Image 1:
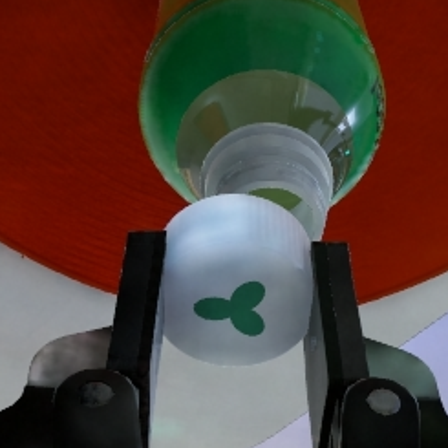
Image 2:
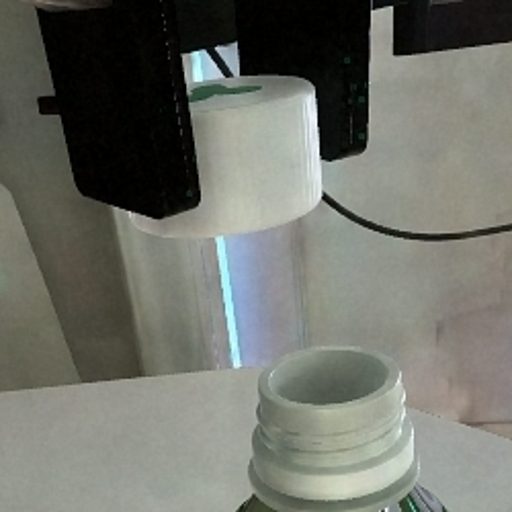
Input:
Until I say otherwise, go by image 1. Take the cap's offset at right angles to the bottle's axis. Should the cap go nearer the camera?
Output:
No

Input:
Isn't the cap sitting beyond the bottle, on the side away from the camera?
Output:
No

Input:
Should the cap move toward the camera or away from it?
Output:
away

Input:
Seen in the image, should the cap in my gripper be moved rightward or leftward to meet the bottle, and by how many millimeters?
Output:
Rightward, 7 mm
